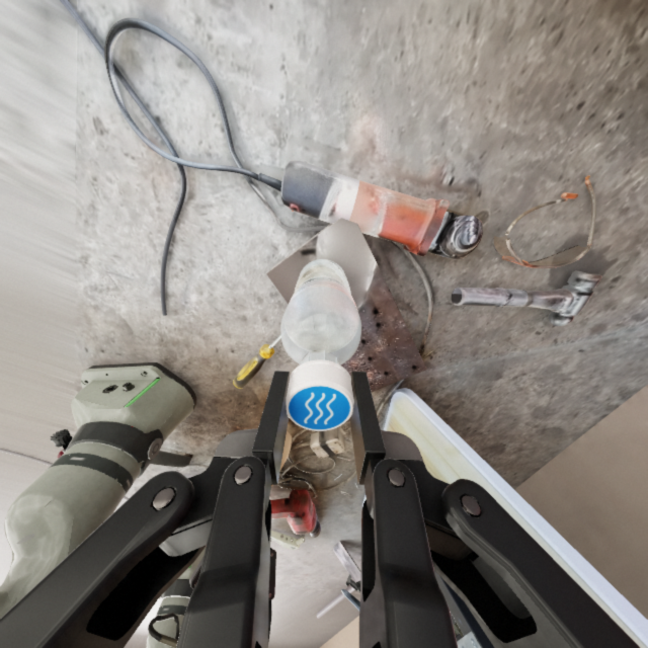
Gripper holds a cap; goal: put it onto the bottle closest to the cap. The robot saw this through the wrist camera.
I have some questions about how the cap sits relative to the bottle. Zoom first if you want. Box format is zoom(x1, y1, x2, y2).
zoom(260, 250, 450, 440)
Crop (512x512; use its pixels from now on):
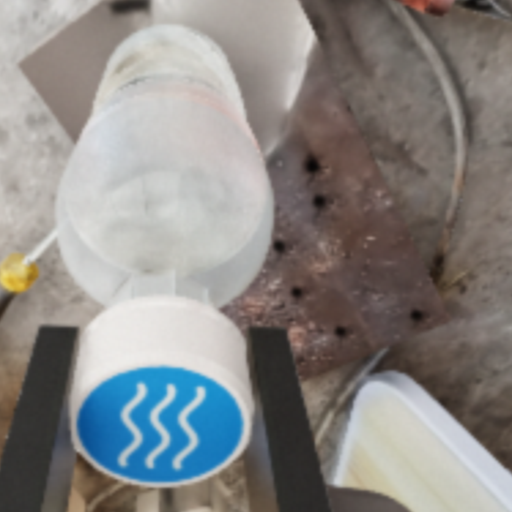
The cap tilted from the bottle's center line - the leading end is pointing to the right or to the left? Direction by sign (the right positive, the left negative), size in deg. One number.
0
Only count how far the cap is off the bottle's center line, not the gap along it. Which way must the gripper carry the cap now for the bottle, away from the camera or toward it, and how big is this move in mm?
Away from the camera, 16.9 mm.
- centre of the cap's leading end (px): [162, 365]
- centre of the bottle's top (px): [161, 337]
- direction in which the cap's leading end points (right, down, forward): [0.00, -0.46, 0.89]
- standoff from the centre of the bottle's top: 27.6 mm
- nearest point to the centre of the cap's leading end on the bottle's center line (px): [159, 431]
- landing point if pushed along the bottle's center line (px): [163, 278]
